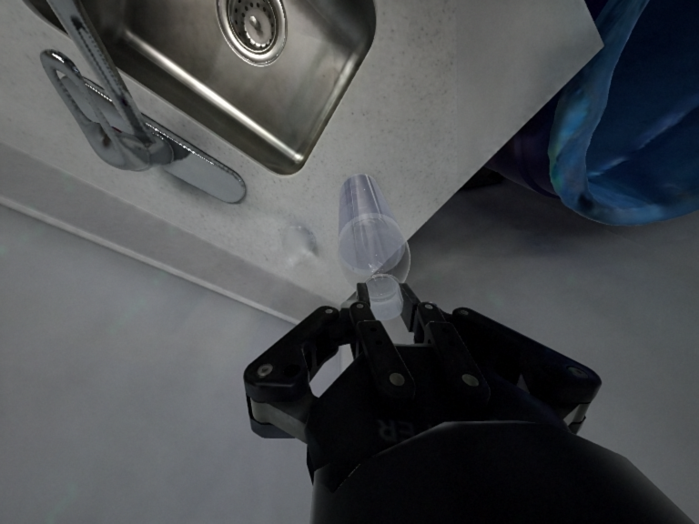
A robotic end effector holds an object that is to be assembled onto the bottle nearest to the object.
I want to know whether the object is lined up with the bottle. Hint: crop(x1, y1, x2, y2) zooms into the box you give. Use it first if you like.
crop(340, 230, 440, 330)
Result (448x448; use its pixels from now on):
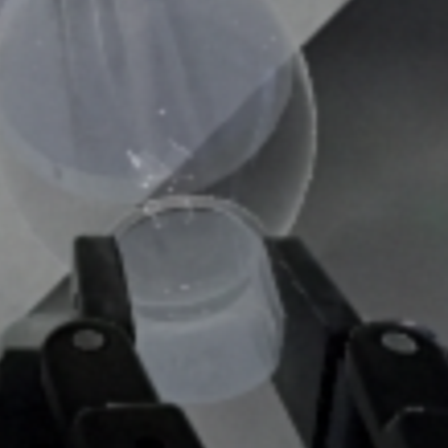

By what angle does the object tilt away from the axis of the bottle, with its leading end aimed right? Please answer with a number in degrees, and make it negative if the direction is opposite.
1.4

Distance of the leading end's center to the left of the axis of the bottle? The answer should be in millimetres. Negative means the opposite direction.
-0.3

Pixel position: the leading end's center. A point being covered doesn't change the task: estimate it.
[184, 273]

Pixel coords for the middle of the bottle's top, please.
[183, 273]

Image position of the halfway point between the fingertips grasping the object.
[181, 279]

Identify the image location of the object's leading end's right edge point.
[268, 258]

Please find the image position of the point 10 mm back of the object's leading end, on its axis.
[192, 314]

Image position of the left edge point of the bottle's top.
[93, 291]

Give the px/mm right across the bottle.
5.6

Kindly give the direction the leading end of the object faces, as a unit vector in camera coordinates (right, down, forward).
[-0.01, -0.59, 0.81]

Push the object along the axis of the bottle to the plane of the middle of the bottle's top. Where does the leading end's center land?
[183, 266]

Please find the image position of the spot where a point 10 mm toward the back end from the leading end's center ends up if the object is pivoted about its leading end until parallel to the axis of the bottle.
[193, 313]
